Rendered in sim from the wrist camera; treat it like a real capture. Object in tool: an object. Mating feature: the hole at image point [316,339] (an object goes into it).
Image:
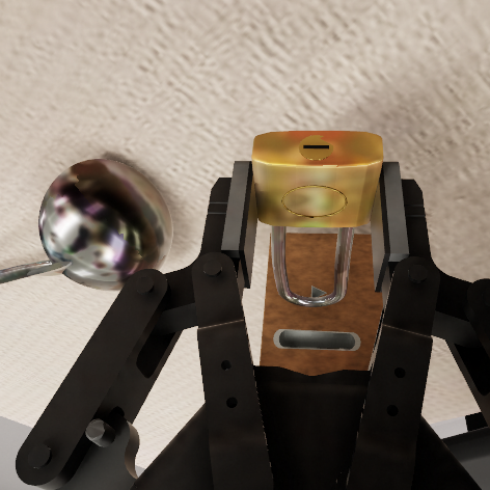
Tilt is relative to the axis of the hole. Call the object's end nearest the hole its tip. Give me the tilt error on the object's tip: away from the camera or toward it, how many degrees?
Away from the camera, 9°
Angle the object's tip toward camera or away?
toward
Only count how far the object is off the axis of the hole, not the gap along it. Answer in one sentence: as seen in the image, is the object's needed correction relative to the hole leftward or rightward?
Its needed correction is rightward.
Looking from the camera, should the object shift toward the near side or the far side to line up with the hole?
Near side
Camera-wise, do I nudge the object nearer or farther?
nearer
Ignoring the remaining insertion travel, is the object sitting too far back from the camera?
Yes.
